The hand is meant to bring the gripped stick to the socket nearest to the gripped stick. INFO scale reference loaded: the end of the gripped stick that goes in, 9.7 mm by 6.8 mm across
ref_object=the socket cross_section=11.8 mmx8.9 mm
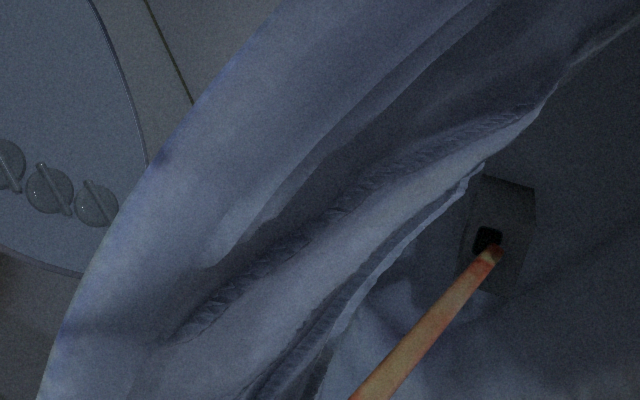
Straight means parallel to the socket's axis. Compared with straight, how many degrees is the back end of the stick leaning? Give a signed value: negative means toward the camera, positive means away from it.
-5°
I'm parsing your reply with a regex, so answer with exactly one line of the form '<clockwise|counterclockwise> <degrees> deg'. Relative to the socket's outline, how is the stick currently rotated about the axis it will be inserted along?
clockwise 16 deg
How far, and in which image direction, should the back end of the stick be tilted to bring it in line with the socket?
12° to the right
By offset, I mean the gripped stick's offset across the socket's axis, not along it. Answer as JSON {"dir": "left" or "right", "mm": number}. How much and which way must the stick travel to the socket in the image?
{"dir": "left", "mm": 3.5}
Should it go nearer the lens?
Yes
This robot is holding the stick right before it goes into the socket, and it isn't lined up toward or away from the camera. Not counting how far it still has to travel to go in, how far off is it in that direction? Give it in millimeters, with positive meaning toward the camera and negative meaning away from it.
-1.4 mm
